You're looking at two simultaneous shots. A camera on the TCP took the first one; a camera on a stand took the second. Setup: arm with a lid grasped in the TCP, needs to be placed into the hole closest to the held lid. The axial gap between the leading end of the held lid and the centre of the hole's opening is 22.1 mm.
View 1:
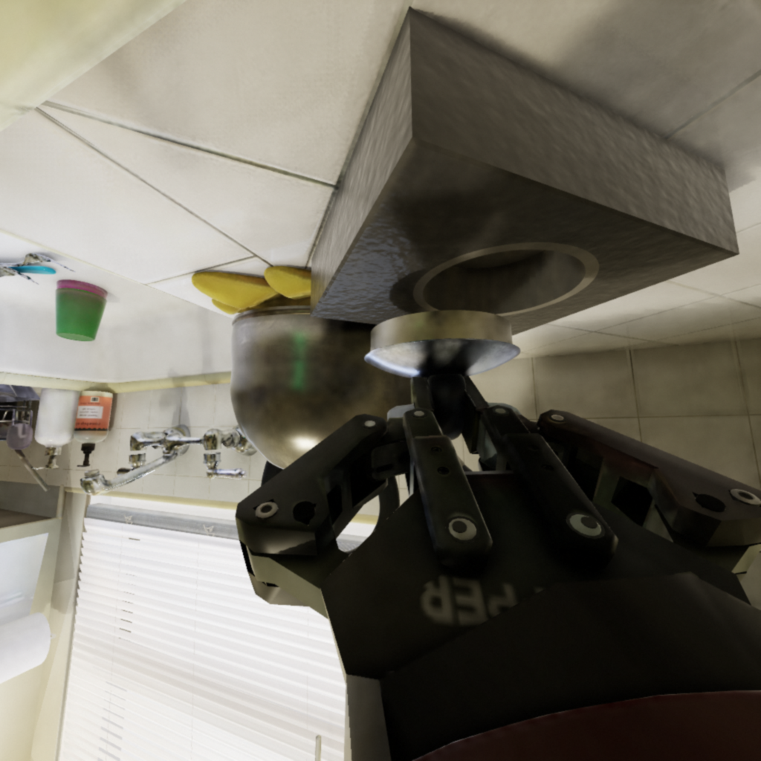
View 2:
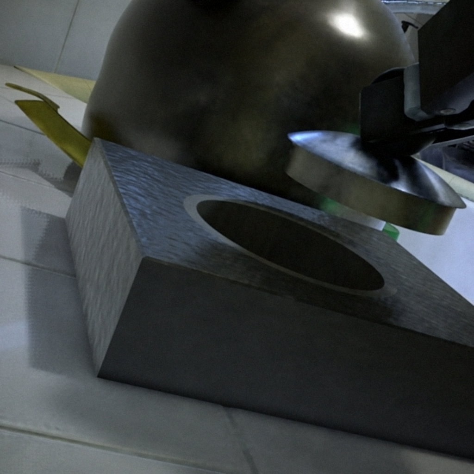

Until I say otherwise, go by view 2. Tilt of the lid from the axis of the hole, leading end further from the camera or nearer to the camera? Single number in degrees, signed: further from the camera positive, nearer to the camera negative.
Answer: 0
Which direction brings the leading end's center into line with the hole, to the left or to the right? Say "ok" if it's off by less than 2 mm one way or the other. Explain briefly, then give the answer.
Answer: Leading end at (363, 199), hole at (290, 242)
Gap along the axis ≈ 22.1 mm
Pushed straight in, it lands at (341, 249)
Its miss has a component of 48.9 px to the right
Scale that way ≈ 2.59 px/mm
Offset = 48.9 / 2.59 = 18.9 mm
=> Left
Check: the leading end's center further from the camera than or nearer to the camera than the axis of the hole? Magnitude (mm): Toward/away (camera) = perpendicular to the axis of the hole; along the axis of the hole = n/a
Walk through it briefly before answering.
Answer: View 2: leading end at (363, 199), hole at (290, 242)
View 1: leading end at (438, 333), hole at (498, 289)
Let g be the gap along the axis, d the offset away from view 2's camera, and s the offset to the right in view 2
s ≈ 18.9 mm
In view 2 it looks 26.9 mm out along the axis: 0.97 g + 0.23 d - 0.01 s = 26.9
In view 1 it looks -29.3 mm across the axis (right is positive): -0.94 d - 0.35 s = -29.3
Solving: g = 22.2 mm, d = 24.1 mm
=> 24.1 mm further
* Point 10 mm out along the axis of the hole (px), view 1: (499, 308)
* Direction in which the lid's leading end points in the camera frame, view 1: [-0.01, -0.99, 0.13]
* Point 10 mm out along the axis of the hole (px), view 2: (301, 218)
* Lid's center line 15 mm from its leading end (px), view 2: (378, 164)
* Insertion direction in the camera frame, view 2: [-0.37, 0.90, 0.24]
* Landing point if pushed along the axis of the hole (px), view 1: (437, 291)
